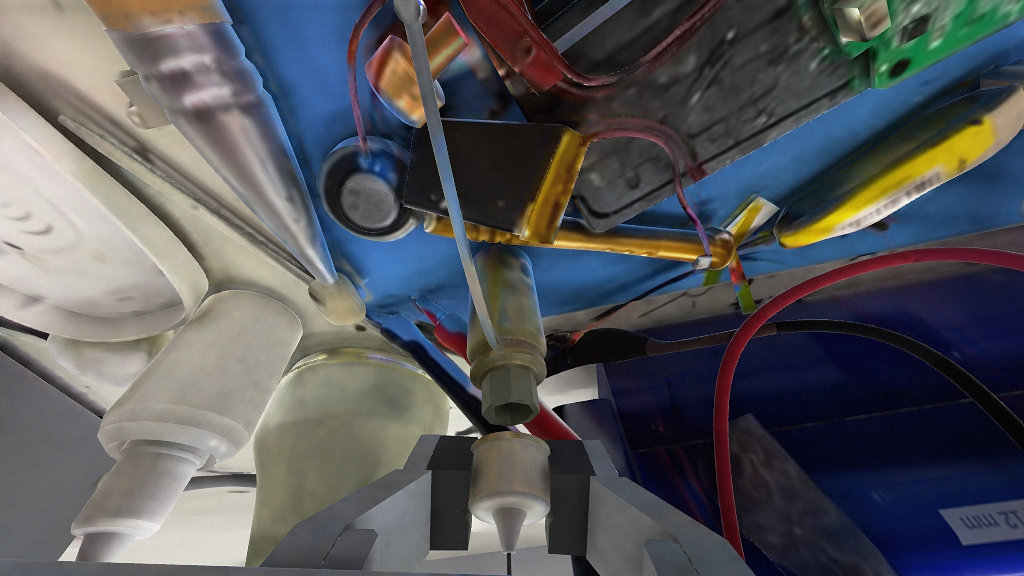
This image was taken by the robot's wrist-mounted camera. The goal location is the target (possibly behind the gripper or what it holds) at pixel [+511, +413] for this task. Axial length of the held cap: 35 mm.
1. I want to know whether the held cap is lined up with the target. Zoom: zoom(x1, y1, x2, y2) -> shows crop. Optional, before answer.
zoom(400, 276, 700, 576)
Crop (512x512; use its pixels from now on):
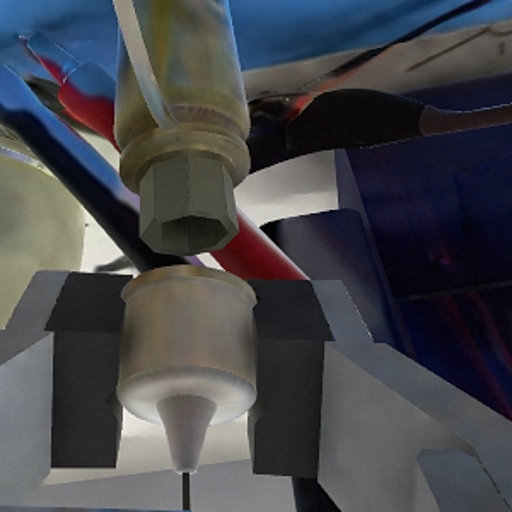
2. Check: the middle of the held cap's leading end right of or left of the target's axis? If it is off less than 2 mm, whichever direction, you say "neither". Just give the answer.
neither
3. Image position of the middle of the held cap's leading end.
(188,302)
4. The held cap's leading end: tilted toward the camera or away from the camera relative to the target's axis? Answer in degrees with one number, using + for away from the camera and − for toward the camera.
7
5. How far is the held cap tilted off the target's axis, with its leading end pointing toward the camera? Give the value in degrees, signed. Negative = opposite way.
-7
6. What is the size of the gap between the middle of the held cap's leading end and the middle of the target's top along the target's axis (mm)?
5.3 mm
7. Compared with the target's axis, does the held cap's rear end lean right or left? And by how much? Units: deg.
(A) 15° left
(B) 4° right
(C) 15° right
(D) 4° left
D
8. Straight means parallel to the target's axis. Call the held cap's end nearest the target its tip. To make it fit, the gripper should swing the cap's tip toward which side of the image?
Left
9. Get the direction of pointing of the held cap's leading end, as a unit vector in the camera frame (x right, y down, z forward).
[0.01, -0.58, 0.81]
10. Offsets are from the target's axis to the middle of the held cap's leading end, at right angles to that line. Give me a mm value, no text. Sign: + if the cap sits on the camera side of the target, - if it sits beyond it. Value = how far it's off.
-9.8
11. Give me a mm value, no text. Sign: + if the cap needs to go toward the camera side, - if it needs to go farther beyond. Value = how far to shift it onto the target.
9.8
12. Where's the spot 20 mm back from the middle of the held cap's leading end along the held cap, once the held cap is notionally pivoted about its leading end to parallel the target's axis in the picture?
(199,484)
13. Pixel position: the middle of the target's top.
(189,234)
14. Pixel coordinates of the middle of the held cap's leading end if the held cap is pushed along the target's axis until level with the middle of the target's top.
(185,265)
